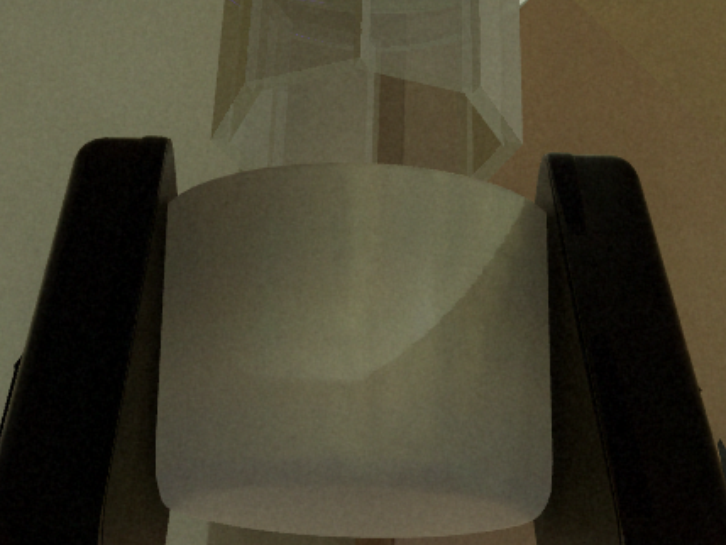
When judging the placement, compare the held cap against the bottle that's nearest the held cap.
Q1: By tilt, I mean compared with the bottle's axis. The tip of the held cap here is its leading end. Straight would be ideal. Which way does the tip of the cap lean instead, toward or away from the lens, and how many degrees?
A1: Toward the lens, 8°
